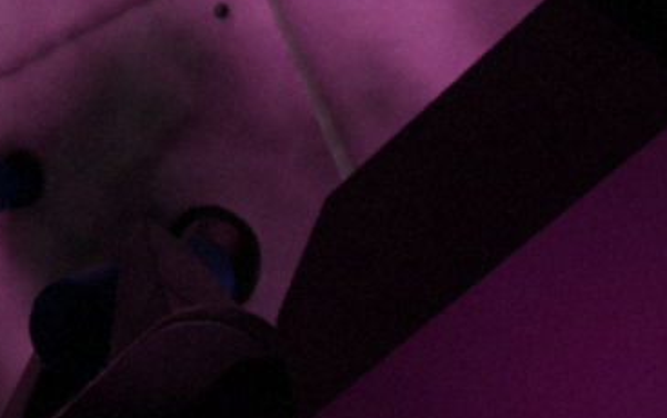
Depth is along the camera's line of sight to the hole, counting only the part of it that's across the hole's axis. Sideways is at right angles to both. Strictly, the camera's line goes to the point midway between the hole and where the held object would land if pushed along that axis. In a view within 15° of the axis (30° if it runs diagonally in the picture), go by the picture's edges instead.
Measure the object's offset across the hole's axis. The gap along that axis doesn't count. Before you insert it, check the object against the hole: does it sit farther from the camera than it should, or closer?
Farther

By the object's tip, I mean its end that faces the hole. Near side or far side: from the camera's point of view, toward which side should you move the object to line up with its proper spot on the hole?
Near side

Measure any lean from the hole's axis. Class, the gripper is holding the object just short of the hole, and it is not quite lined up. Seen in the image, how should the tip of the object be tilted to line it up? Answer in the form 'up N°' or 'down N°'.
up 2°

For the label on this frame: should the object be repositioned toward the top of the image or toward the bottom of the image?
Top

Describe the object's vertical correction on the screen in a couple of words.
Move it up
